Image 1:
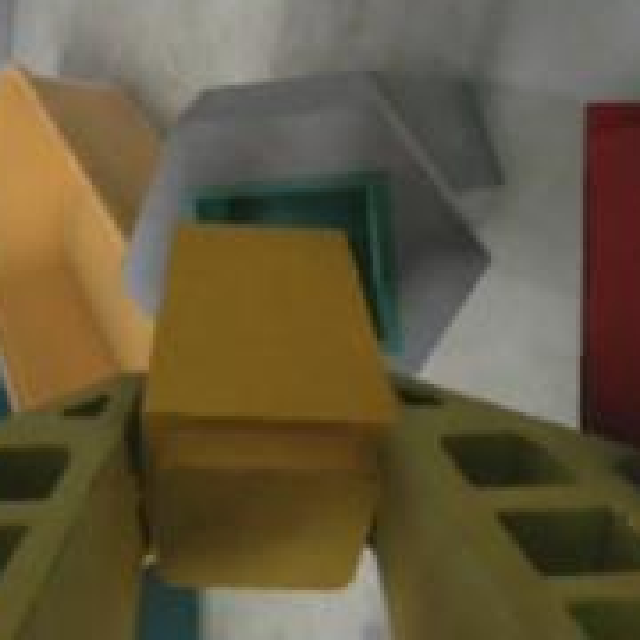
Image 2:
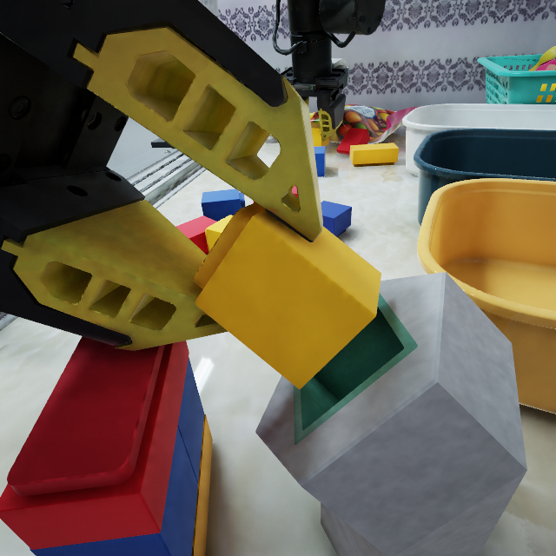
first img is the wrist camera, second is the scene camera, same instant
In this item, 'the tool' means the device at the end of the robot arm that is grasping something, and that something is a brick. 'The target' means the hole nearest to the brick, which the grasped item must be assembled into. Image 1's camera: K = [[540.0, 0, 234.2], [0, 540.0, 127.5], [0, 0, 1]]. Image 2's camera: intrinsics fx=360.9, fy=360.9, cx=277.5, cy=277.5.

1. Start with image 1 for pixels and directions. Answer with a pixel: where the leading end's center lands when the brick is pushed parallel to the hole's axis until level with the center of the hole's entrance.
(256, 270)

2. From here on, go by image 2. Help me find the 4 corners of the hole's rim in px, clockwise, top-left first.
(298, 363), (372, 298), (404, 348), (302, 431)

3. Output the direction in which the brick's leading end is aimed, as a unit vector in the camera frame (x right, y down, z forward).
[0.78, 0.63, -0.02]

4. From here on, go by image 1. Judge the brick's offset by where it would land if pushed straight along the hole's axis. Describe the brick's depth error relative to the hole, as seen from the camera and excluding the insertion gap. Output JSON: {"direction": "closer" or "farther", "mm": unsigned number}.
{"direction": "farther", "mm": 1.1}

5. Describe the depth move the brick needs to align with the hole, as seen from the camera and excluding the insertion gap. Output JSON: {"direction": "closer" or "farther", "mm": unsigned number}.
{"direction": "closer", "mm": 1.1}

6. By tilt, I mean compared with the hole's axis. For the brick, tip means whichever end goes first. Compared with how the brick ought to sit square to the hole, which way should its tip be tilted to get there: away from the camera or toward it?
Away from the camera

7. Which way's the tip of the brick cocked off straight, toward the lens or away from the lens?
Toward

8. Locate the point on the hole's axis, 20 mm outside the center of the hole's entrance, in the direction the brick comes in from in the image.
(285, 335)

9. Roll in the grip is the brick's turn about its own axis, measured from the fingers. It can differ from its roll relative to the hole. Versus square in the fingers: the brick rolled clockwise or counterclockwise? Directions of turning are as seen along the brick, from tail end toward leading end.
clockwise

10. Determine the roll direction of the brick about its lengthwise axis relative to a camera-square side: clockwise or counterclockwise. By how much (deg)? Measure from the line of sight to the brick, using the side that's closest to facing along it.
6 degrees clockwise

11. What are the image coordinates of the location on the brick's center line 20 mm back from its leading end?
(256, 378)

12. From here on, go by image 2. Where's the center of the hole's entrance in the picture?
(341, 357)

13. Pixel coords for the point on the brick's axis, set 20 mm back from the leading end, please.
(291, 285)

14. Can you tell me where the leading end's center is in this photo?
(343, 327)

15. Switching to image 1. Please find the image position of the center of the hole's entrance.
(291, 271)

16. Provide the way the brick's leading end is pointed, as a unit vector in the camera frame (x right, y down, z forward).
[0.00, -0.45, 0.89]

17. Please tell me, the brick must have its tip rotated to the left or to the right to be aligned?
To the right.

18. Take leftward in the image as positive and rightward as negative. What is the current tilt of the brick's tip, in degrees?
9°

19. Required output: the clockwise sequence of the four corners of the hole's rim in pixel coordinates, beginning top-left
(193, 199), (372, 185), (386, 341), (221, 346)

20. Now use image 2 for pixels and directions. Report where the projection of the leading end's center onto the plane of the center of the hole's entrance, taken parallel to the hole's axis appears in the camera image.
(359, 343)

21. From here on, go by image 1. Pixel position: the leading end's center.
(252, 290)

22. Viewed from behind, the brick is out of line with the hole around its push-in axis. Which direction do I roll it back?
Counterclockwise

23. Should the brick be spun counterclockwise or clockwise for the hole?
Counterclockwise

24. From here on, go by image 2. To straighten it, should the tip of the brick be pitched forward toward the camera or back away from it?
The tip should be pitched back away from the camera.

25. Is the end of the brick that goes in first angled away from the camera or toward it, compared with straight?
toward
